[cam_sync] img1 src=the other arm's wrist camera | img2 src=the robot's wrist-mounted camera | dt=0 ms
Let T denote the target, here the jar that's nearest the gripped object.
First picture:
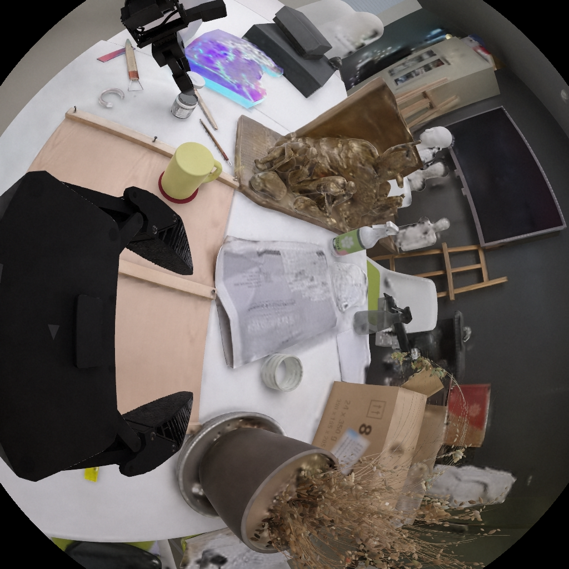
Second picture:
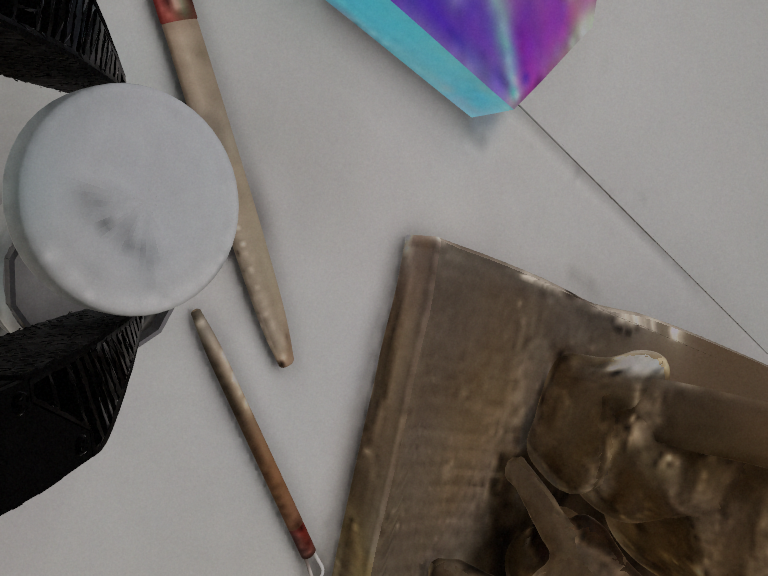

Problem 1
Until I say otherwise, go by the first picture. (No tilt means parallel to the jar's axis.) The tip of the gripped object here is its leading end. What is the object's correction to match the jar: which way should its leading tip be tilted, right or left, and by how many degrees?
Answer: Right, 7.0 degrees
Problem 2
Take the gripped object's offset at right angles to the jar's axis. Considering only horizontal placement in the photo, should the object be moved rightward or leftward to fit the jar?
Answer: It should be moved rightward.
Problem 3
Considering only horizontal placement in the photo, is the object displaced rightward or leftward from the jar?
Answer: It's displaced leftward.
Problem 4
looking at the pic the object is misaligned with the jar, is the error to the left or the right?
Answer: to the left
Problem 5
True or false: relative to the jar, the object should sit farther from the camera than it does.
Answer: False
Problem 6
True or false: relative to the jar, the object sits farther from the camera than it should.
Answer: True
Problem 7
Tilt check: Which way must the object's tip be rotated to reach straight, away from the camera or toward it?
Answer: The tip must be rotated 3.6° away from the camera.
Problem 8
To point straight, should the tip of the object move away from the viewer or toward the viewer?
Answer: away
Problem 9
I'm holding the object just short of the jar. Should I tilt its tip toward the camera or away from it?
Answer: Away from the camera.
